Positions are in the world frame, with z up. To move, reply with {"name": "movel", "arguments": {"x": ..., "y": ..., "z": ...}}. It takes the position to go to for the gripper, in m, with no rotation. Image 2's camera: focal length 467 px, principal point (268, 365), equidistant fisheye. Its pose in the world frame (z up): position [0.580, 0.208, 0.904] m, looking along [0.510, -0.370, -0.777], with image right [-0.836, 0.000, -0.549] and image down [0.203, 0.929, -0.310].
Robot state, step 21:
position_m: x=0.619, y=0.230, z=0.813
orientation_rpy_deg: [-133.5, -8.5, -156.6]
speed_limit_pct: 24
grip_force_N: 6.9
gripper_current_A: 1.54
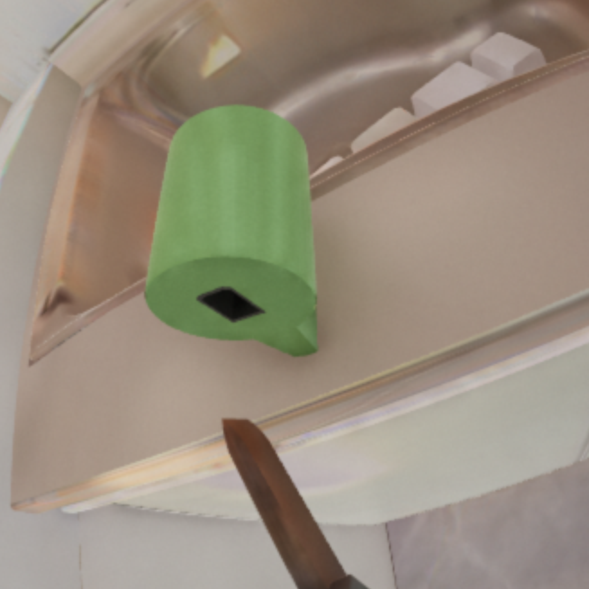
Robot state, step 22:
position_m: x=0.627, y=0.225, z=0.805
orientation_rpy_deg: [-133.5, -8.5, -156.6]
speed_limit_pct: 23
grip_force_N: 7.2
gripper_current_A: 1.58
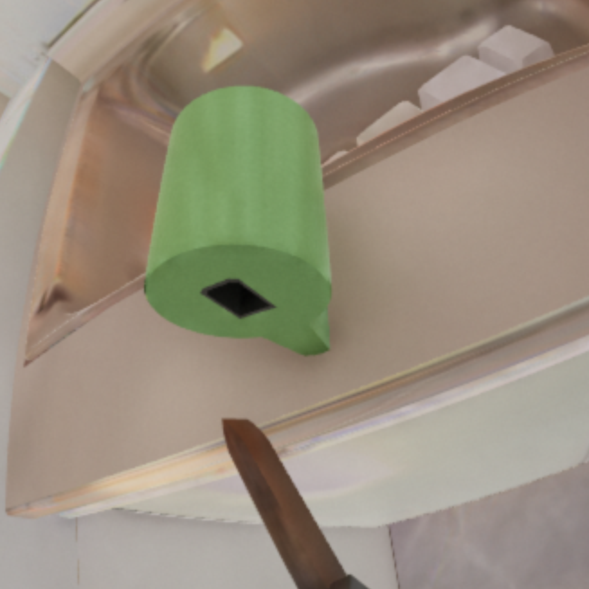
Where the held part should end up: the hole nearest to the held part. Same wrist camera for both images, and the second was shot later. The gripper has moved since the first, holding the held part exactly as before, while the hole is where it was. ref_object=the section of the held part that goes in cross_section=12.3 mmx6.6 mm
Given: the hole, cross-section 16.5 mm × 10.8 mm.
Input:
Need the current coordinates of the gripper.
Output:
x=0.627, y=0.225, z=0.805
